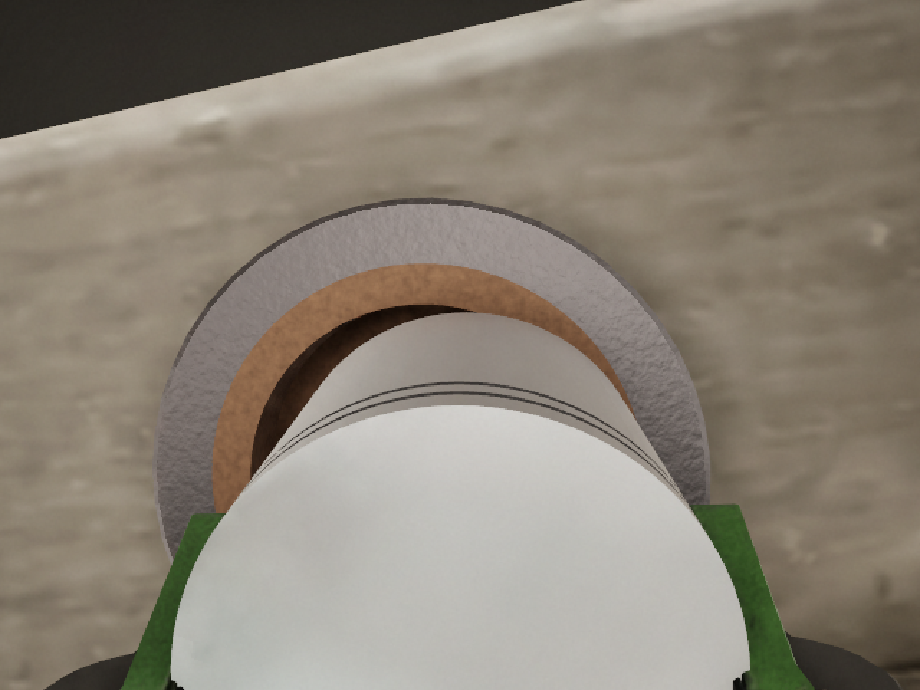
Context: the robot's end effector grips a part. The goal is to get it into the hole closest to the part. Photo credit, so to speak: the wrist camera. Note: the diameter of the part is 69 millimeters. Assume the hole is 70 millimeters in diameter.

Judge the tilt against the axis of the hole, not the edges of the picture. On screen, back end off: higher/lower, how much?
Lower, 4°
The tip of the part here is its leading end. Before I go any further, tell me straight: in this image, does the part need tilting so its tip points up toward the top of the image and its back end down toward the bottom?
No
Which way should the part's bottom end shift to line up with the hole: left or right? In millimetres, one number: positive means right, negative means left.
-8.6
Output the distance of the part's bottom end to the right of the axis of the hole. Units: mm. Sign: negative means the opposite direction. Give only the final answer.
+8.6
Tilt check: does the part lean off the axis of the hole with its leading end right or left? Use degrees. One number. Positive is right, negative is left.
-4
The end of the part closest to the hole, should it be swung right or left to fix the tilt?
It should be swung right.
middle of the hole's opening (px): (424, 482)
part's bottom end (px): (466, 489)
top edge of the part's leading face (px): (466, 312)
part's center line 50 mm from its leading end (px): (462, 601)
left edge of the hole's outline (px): (250, 478)
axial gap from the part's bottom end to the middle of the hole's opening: 3.5 mm
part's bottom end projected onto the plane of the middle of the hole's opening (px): (468, 485)
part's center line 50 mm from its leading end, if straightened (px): (439, 576)
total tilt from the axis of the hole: 6°
